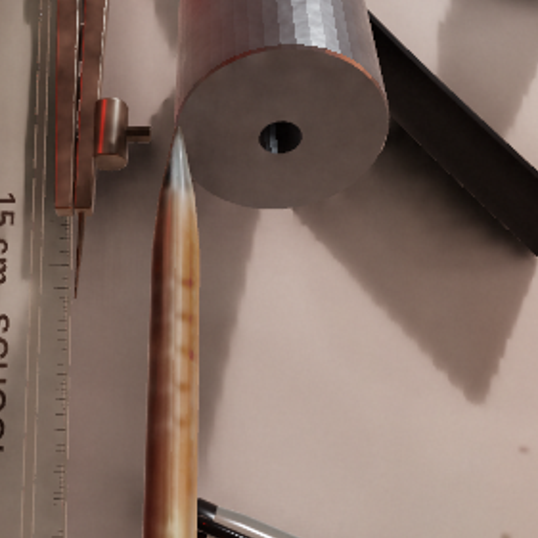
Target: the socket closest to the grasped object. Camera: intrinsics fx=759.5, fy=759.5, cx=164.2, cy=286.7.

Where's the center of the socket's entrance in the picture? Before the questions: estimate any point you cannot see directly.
(280, 137)
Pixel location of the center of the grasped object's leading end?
(178, 127)
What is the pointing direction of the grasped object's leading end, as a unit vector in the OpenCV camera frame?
[0.03, -0.95, 0.32]
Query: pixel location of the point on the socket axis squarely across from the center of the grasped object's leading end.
(281, 151)
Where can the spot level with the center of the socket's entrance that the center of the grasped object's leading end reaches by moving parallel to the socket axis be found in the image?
(178, 113)
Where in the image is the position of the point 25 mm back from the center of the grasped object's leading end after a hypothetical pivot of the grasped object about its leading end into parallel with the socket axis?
(174, 245)
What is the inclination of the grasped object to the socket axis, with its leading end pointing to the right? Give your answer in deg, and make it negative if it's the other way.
1
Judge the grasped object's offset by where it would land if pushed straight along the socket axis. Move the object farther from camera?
Yes
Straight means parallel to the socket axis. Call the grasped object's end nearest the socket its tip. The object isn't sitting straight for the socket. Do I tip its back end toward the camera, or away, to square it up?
Toward
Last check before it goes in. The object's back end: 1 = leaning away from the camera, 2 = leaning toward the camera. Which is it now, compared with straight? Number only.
1
